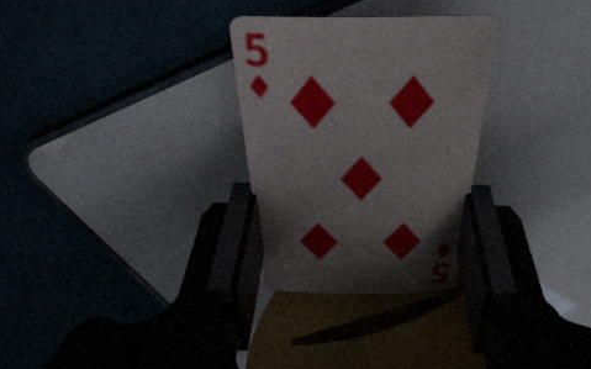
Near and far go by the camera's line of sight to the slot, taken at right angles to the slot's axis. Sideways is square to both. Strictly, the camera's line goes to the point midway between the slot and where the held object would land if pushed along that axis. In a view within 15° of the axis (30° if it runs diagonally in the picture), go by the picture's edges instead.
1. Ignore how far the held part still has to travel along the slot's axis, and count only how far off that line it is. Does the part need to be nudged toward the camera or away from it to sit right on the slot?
Toward it
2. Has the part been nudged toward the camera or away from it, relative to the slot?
Away from it
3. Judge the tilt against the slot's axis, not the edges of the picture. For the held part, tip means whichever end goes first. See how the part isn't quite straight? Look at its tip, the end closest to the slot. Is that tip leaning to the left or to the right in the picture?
Left
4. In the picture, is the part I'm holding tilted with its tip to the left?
Yes
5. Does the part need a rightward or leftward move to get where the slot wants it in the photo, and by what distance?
Leftward, 1 mm
